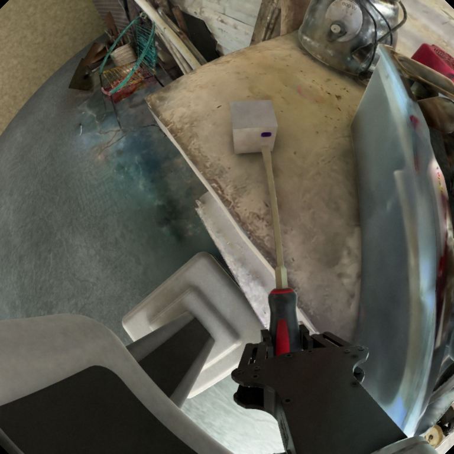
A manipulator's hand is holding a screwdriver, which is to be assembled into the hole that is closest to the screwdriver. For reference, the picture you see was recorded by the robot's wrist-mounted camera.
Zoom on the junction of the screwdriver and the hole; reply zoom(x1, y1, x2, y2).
zoom(210, 110, 310, 210)
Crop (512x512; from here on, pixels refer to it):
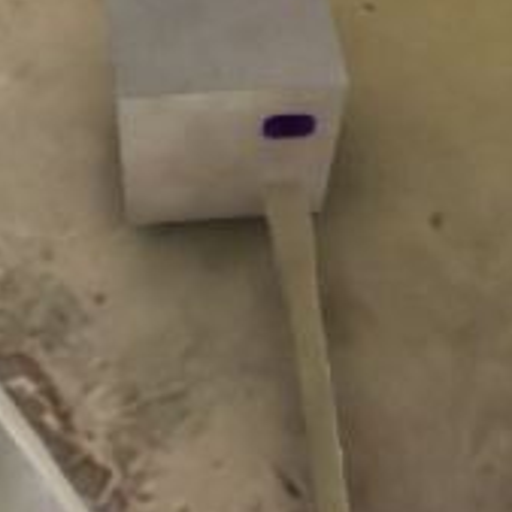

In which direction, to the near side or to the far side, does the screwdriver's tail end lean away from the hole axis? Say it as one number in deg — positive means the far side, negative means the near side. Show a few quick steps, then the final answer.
Leading end at [283, 182]
50 mm back along its center line: [318, 414]
If it were straight, that would be at [319, 413]
The difference has a component of 0.8 px to the far side
At about 1.93 px/mm, that's 0.8 / 1.93 = 0.4 mm
Its tail end leans asin(0.4 / 50) = 0° that way
Answer: 0

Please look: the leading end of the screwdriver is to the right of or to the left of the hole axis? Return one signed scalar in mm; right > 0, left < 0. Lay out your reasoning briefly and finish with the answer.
Leading end at [283, 182], hole at [289, 126]
Gap along the axis ≈ 13.4 mm
Pushed straight in, it lands at [273, 129]
Its miss has a component of 16.1 px left
Scale that way ≈ 4.88 px/mm
Offset = 16.1 / 4.88 = 3.3 mm
Answer: -3.3
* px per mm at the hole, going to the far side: 2.8
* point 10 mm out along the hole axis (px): [296, 165]
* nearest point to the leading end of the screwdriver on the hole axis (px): [299, 179]
